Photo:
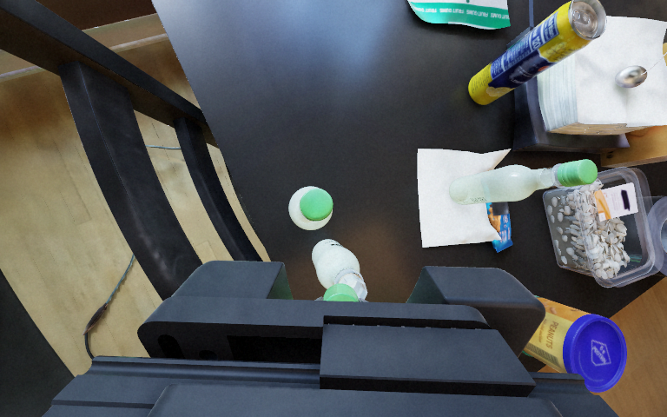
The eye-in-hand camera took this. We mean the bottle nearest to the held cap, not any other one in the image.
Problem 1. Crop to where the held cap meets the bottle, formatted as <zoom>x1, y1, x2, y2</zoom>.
<zoom>290, 250, 390, 350</zoom>
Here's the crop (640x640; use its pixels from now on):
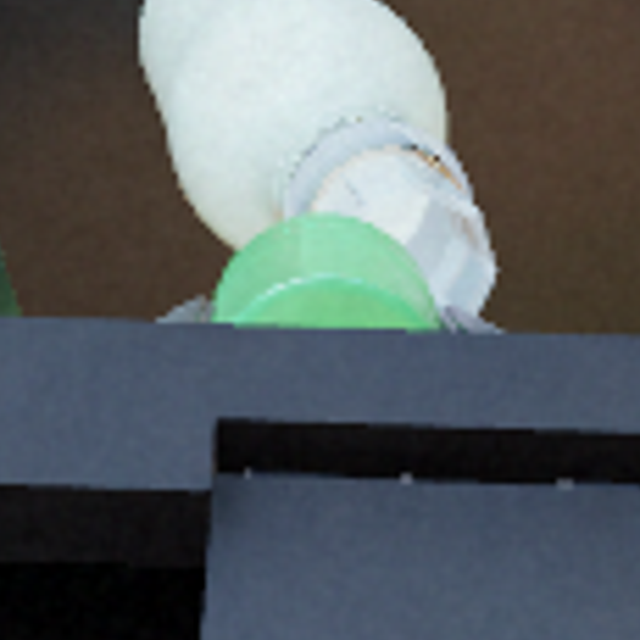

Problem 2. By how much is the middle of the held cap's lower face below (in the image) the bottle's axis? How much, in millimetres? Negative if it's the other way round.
2.5

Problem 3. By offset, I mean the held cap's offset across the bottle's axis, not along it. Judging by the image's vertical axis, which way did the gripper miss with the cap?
Down
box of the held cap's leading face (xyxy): [211, 213, 436, 439]
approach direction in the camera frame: [-0.17, 0.04, 0.98]
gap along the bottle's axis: 8.7 mm

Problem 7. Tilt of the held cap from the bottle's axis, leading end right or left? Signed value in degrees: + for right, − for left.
10

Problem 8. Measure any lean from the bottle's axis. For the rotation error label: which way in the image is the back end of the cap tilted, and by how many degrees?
Left, 10°
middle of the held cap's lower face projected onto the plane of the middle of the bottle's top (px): [309, 296]
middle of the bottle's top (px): [415, 268]
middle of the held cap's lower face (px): [324, 326]

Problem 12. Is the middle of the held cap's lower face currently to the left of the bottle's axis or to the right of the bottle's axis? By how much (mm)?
left, 13.2 mm

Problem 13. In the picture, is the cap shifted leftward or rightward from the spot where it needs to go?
It's shifted leftward.

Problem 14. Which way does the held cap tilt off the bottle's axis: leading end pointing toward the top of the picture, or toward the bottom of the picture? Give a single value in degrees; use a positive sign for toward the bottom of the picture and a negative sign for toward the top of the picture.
-1
